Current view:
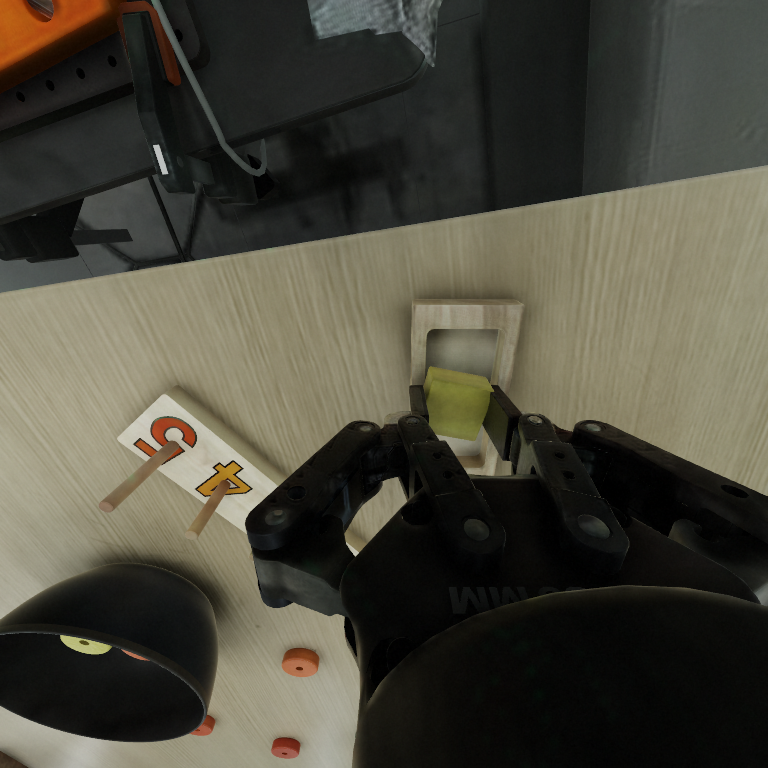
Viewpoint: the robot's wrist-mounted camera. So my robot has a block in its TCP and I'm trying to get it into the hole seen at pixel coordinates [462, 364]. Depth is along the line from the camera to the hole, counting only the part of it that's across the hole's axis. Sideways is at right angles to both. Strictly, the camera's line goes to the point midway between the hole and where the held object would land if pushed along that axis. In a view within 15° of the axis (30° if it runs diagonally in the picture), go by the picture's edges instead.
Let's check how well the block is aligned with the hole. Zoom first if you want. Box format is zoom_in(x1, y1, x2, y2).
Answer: zoom_in(320, 270, 530, 480)
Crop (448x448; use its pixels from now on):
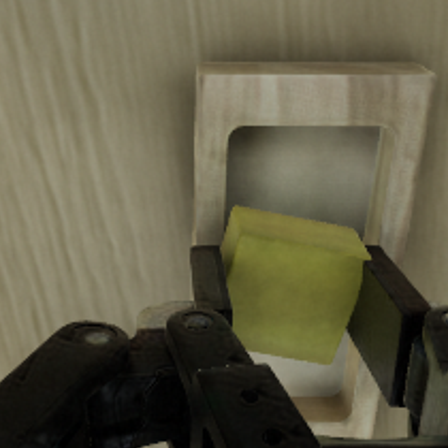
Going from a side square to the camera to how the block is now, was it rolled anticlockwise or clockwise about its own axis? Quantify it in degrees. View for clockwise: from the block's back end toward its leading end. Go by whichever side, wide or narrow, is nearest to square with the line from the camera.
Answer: Clockwise, 32 degrees
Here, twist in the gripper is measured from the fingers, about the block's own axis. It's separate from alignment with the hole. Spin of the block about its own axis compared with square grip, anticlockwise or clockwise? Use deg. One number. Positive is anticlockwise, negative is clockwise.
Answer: -12
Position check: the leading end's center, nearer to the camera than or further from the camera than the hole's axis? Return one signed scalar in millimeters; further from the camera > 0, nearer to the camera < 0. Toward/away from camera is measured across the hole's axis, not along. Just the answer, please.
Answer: 13.3
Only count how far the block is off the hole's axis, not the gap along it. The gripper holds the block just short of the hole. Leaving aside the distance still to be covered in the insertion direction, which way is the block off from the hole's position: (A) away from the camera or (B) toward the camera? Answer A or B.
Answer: A
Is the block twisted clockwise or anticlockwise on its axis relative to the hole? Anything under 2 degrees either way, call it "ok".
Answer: Clockwise
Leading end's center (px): (276, 268)
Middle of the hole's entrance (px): (304, 201)
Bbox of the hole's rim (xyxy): [220, 125, 398, 271]
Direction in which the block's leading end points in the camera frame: [0.03, -0.44, 0.90]
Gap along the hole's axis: 3.0 mm
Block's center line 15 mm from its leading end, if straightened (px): (286, 298)
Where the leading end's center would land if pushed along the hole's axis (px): (274, 263)
